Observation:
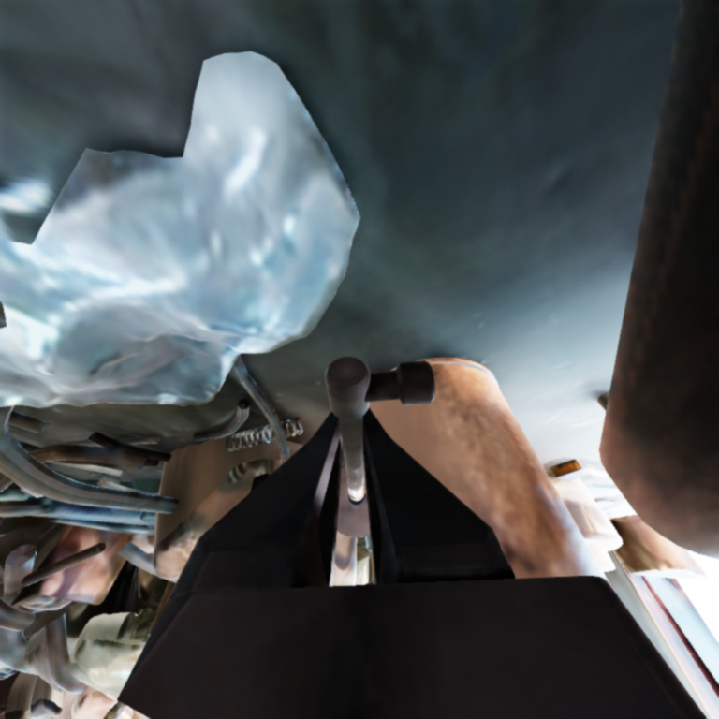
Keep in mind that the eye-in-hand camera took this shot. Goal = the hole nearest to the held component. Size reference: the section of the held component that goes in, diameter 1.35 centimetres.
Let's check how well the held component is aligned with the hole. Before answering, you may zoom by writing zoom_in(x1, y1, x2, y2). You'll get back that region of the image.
zoom_in(300, 450, 400, 550)
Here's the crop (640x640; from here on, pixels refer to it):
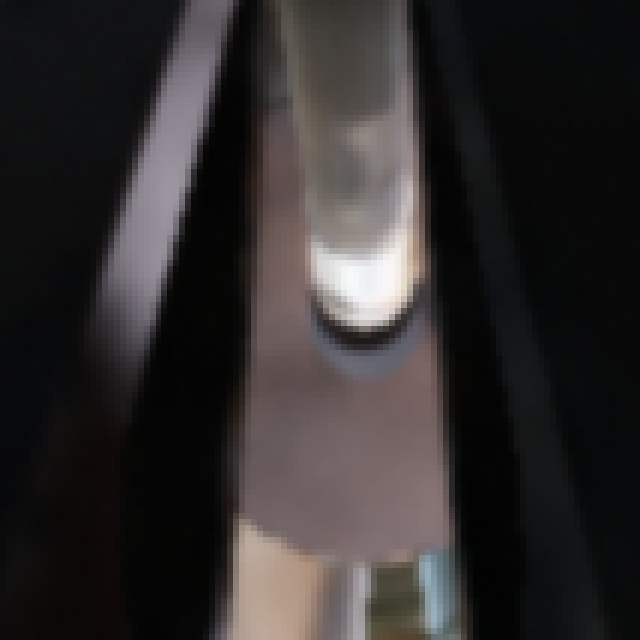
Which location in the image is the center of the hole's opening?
[367, 307]
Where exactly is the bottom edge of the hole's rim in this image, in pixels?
[367, 379]
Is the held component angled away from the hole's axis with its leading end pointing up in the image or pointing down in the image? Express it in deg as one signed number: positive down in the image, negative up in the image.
19
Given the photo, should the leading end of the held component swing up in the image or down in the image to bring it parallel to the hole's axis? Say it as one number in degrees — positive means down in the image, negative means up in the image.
-19
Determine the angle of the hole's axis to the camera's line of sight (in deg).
6 deg
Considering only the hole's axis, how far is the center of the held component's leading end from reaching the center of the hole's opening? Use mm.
Unclear when looking along the axis: roughly 9 to 35 mm. A look from the side would settle it.
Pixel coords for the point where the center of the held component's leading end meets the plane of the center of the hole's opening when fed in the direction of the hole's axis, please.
[359, 251]
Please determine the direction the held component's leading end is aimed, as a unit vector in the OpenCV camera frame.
[0.01, 0.69, 0.73]
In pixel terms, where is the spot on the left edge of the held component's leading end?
[313, 272]
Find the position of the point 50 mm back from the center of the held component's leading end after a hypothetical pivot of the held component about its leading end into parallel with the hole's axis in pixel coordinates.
[375, 325]
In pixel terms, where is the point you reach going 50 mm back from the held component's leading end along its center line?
[354, 141]
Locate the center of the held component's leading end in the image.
[364, 272]
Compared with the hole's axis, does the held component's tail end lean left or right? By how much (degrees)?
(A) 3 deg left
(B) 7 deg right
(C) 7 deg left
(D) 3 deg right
A
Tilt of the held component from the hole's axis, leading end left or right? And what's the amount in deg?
Right, 3 deg
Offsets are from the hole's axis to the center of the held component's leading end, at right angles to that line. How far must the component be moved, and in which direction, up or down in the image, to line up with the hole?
7.1 mm down
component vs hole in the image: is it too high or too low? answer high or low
high
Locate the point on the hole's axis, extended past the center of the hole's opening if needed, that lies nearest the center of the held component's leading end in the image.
[373, 336]
